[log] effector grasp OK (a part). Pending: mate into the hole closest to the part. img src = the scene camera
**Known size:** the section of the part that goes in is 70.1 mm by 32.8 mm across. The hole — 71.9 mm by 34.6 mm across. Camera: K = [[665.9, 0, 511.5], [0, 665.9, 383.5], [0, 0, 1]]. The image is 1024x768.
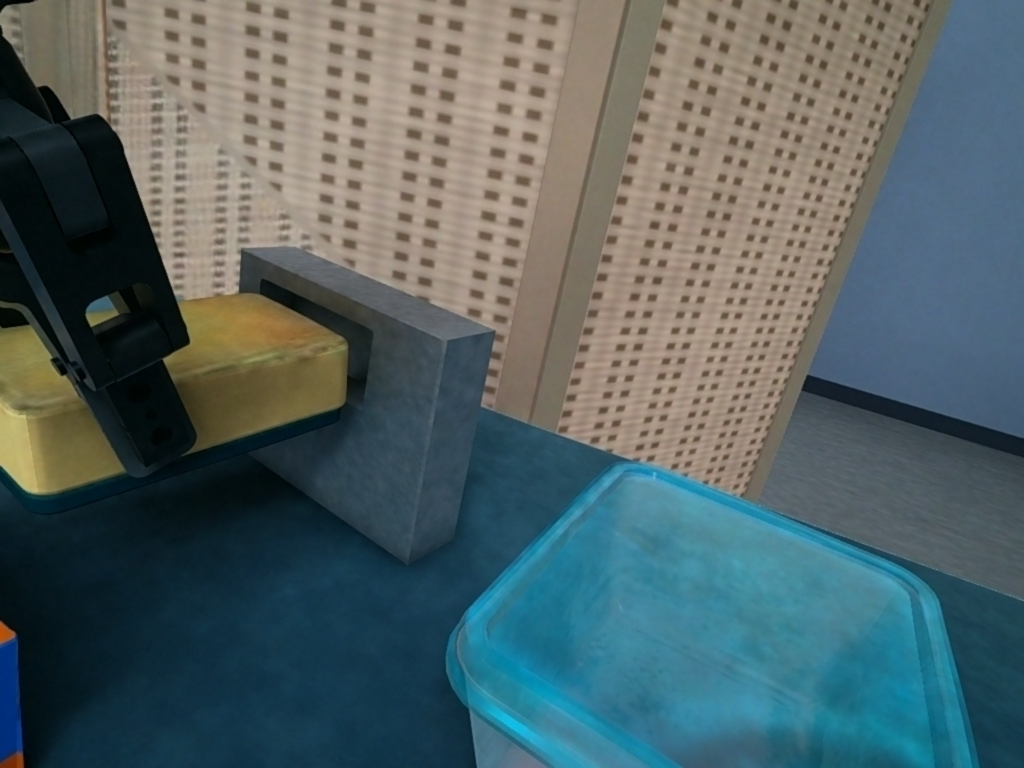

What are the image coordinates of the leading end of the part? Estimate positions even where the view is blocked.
(302,351)

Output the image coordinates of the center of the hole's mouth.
(309,341)

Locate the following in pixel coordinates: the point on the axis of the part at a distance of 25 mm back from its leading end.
(246,363)

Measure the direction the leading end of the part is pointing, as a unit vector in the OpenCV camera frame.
[0.63, -0.22, 0.75]

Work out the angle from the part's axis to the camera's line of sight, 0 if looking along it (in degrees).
58 degrees

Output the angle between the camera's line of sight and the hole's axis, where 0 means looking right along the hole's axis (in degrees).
53 degrees

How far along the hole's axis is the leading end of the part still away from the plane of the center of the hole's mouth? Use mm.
4.5 mm

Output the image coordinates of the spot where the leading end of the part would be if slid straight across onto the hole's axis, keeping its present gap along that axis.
(300,342)

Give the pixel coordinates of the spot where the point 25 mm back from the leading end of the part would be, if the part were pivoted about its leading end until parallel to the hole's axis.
(248,360)

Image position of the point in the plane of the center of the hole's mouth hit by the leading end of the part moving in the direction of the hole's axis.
(311,349)

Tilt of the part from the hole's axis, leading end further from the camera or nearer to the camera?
nearer

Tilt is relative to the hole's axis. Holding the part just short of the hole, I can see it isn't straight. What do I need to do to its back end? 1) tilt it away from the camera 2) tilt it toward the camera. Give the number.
2

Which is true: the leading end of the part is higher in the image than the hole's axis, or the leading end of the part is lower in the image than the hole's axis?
lower

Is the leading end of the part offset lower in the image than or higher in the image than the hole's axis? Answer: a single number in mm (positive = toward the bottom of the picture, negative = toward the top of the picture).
3.5

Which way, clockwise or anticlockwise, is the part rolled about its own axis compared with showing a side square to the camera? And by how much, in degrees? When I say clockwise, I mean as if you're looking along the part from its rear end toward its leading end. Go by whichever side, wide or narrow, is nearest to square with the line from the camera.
clockwise, 27 degrees

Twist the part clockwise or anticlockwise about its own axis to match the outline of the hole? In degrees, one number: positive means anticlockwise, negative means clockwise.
-1
